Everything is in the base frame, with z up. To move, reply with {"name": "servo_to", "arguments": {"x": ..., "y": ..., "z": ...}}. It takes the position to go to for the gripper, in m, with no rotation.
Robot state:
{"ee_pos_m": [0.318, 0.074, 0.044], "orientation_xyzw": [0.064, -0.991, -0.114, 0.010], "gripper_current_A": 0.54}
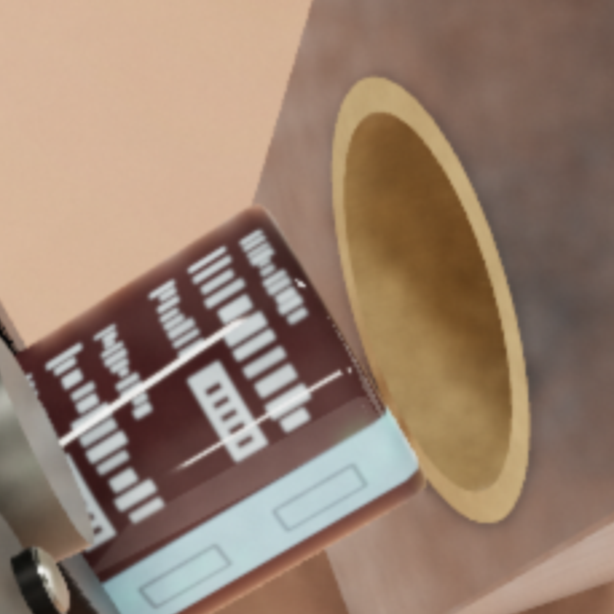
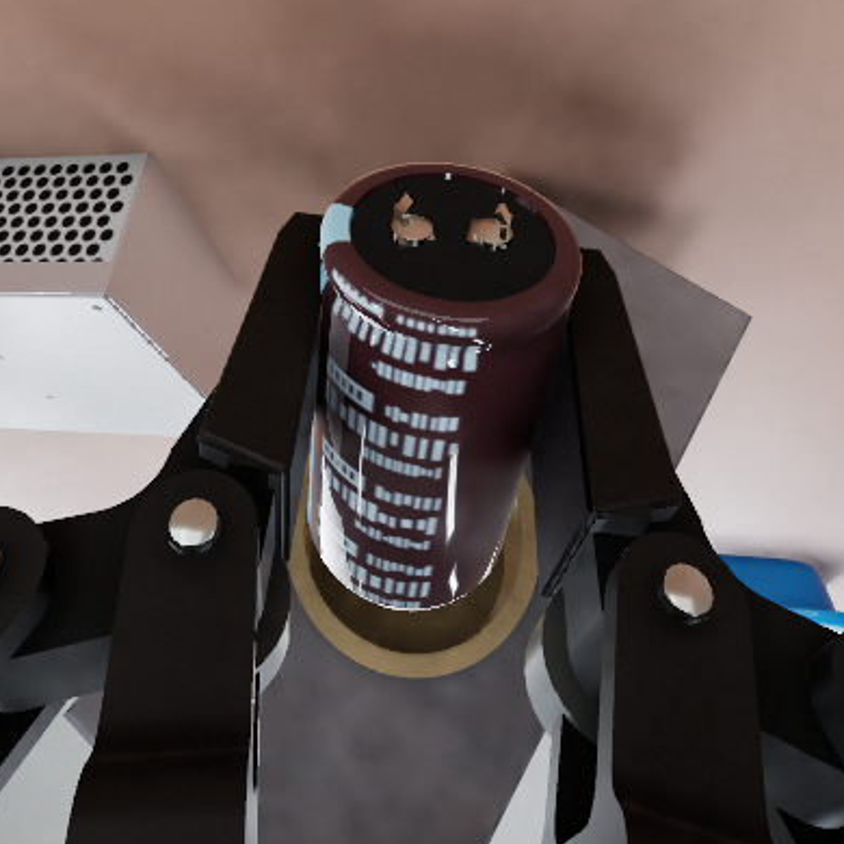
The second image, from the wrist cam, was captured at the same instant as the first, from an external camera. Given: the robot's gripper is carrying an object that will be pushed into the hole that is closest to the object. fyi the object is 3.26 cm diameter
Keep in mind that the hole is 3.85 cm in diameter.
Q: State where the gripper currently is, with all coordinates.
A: [0.318, 0.074, 0.044]
